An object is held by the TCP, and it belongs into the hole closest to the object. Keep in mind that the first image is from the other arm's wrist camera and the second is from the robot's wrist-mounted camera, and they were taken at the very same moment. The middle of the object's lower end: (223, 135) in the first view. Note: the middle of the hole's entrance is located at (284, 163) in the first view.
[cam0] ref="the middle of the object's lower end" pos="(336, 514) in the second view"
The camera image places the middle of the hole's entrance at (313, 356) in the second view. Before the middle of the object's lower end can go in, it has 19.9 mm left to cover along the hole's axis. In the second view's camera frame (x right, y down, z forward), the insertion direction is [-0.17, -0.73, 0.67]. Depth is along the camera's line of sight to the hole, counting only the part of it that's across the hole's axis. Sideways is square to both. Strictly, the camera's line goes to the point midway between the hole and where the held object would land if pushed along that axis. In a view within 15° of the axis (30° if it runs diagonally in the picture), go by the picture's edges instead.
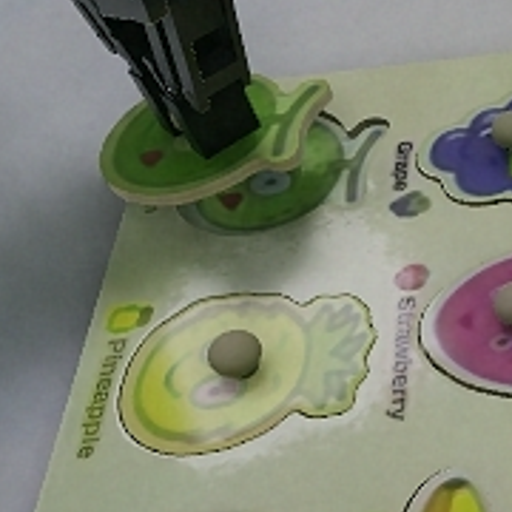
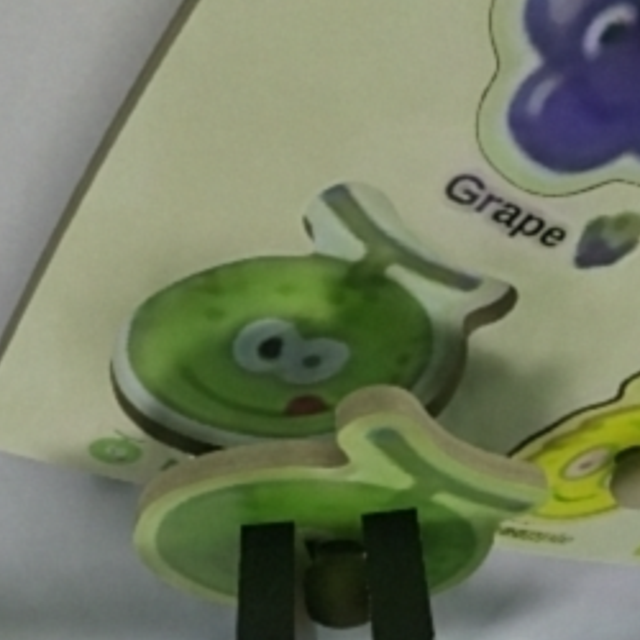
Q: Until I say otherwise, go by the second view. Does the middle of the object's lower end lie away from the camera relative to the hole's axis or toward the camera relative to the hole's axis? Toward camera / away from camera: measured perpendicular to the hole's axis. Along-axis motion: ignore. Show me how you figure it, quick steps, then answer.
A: The second view: leading end at (336, 514), hole at (313, 356)
The first view: leading end at (223, 135), hole at (284, 163)
Let g be the gap along the axis, d the offset away from the second view's camera, and s the offset to the right in the second view
s ≈ 0.0 mm
In the second view it looks 23.0 mm out along the axis: 0.79 g + 0.61 d = 23.0
In the first view it looks -11.5 mm across the axis (right is positive): -0.97 d + 0.25 s = -11.5
Solving: g = 20.0 mm, d = 11.9 mm
Answer: away

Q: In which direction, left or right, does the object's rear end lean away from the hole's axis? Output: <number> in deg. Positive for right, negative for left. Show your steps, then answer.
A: Leading end at (336, 514)
10 mm back along its center line: (339, 578)
If it were straight, that would be at (346, 577)
The difference has a component of 6.4 px left
At about 7.27 px/mm, that's 6.4 / 7.27 = 0.9 mm
Its rear end leans asin(0.9 / 10) = 5° that way, so its leading end points right
Answer: -5
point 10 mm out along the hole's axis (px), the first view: (273, 139)
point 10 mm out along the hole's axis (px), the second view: (321, 413)
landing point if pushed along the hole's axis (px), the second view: (319, 402)
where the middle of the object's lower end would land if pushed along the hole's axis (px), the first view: (249, 184)

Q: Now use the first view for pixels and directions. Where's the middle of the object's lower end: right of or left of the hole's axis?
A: left

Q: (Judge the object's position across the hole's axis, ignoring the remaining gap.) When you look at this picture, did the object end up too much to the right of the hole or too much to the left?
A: left

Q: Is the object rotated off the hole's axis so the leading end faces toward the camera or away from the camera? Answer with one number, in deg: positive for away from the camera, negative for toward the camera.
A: -5

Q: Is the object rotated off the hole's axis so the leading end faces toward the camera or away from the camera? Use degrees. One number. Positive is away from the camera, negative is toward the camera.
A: -5
